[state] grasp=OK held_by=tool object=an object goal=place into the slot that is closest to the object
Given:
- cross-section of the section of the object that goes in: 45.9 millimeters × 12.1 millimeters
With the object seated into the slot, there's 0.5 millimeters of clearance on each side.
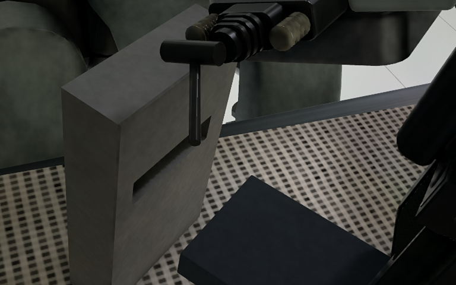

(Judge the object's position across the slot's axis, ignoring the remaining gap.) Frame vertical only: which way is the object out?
Toward the bottom
